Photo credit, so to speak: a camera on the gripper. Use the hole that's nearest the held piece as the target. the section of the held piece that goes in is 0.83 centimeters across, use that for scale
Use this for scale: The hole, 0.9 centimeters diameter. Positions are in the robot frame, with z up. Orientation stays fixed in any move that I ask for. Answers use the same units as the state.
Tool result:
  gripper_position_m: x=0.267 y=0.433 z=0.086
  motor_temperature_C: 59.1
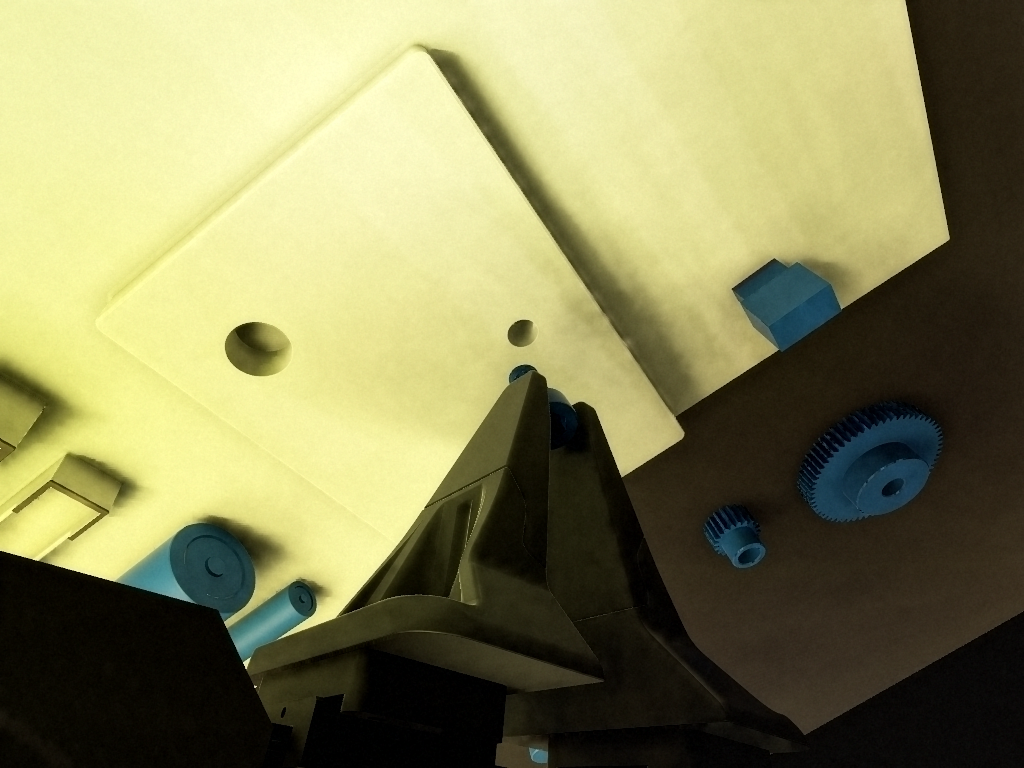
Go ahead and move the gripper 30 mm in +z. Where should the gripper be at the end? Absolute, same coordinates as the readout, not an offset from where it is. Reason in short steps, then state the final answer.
Now at x=0.267 y=0.433 z=0.086
Move by x=0.000 y=0.000 z=0.030
x: 0.267 + 0.000 = 0.267
y: 0.433 + 0.000 = 0.433
z: 0.086 + 0.030 = 0.116
=> x=0.267 y=0.433 z=0.116
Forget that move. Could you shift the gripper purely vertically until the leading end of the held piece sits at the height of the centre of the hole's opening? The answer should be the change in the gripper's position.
x=0.000 y=0.000 z=-0.018
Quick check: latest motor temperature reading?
59.1 C
